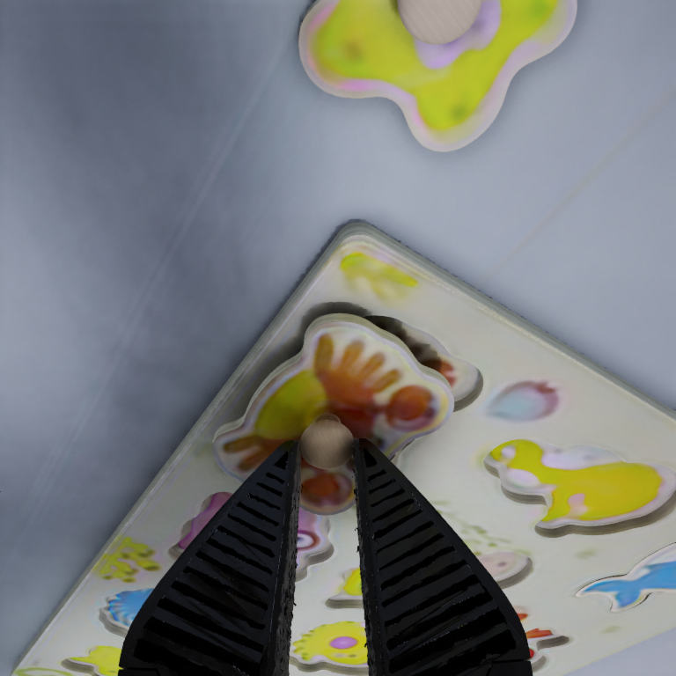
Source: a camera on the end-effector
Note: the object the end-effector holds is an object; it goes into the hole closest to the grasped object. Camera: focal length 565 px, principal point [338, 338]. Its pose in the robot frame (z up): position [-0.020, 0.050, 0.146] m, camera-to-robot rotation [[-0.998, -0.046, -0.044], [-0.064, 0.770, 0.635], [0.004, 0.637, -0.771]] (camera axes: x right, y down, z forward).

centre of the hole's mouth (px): [367, 409]
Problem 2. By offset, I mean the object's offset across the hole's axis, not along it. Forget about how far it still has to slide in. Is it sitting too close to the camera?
Yes
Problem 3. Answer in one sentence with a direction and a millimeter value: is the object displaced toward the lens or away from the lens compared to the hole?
It is displaced 4.9 mm toward the lens.
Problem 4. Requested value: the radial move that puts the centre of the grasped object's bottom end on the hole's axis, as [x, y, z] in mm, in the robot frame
[-10.1, 4.0, 0.0]
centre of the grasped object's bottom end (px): [331, 420]
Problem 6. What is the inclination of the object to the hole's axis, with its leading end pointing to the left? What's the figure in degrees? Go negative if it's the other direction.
1
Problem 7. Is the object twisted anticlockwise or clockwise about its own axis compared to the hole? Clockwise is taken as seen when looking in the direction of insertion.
clockwise
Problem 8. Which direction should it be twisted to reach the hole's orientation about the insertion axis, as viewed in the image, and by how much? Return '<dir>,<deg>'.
counterclockwise,3
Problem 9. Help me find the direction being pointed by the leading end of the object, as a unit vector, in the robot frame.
[0.00, 0.14, -0.99]
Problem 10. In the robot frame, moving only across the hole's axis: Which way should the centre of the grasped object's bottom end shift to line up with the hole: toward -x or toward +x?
-x
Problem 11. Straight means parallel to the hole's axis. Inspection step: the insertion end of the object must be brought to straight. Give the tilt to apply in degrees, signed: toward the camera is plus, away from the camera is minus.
8°
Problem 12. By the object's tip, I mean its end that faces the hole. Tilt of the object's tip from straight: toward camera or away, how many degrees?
Away, 8°
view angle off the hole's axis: 47°
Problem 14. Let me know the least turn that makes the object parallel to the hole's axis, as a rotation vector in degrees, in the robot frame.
[-8, 0, 0]
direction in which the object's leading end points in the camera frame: [-0.02, -0.53, 0.85]
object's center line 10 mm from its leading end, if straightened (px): [331, 451]
